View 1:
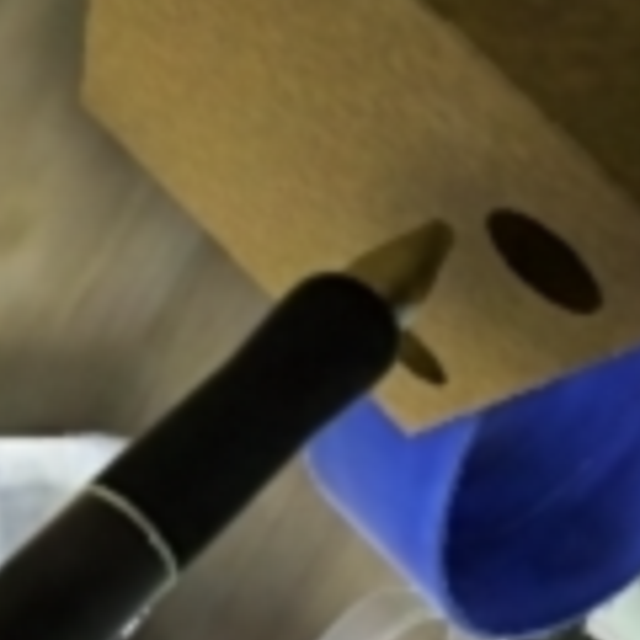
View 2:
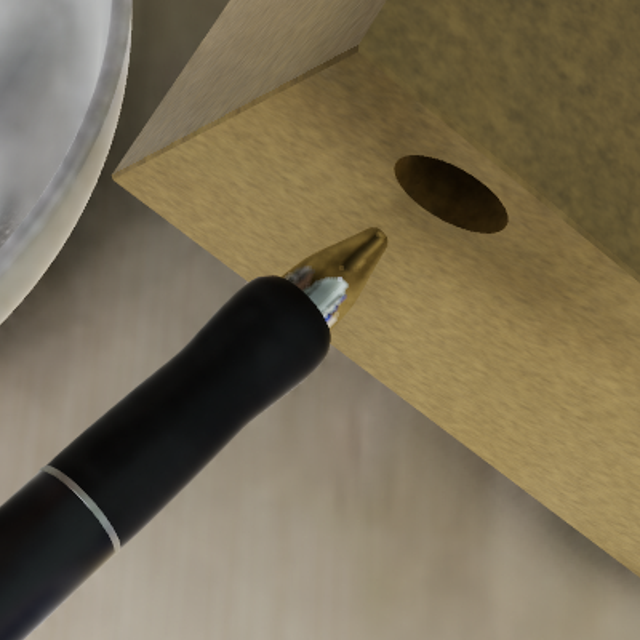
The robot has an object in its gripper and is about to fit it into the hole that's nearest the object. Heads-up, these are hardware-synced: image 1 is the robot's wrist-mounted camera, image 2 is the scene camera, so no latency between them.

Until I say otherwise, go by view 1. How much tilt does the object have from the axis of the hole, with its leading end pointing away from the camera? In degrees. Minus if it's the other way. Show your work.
If it were straight, the object would be seen about 69° from end-on
It's seen about 53° from end-on
Its tail end leans 69 - 53 = 16° toward the camera, so its leading end points away from the camera
Final answer: 16
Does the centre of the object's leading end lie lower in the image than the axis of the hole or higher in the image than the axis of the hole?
Higher
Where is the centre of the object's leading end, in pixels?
(444, 230)
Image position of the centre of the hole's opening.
(542, 262)
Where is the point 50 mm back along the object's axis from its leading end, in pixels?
(98, 563)
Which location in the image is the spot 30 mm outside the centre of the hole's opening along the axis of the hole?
(324, 467)
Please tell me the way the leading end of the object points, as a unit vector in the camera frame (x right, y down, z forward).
[0.72, -0.61, 0.34]
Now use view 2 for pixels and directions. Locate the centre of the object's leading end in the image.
(379, 235)
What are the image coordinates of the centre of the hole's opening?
(450, 195)
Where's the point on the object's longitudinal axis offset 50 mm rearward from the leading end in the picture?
(53, 534)
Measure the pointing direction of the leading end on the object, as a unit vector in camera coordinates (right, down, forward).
[0.67, -0.58, 0.45]
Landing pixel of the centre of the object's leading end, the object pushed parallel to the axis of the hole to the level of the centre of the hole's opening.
(401, 199)
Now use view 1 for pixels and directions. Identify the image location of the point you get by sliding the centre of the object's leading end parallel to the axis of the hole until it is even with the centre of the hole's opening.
(482, 194)
